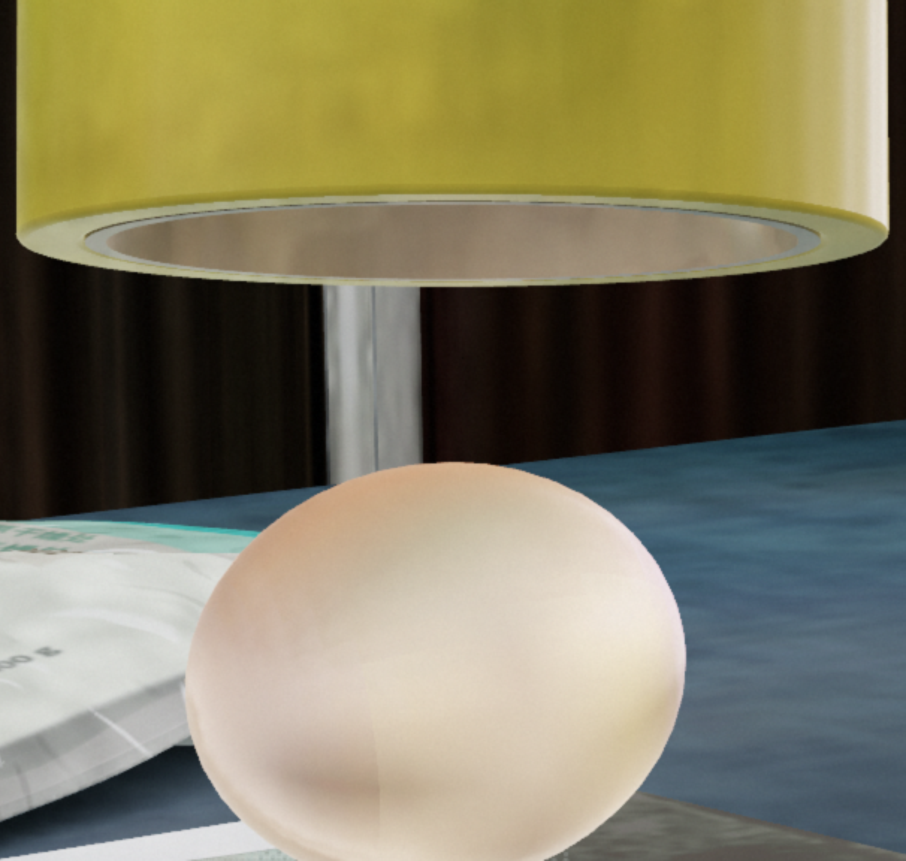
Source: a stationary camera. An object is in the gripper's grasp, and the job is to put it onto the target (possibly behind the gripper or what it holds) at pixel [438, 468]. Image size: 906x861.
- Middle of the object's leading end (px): (452, 244)
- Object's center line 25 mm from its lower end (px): (452, 33)
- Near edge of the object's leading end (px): (454, 193)
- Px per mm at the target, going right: 8.5
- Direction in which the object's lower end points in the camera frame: [0.00, 1.00, -0.07]
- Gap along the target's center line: 26.2 mm
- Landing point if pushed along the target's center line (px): (460, 465)
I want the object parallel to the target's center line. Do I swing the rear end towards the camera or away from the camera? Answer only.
Towards
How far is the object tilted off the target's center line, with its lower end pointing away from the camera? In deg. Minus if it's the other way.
-10.6
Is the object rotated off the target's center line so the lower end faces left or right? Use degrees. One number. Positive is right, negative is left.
-1.9
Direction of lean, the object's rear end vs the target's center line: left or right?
Right
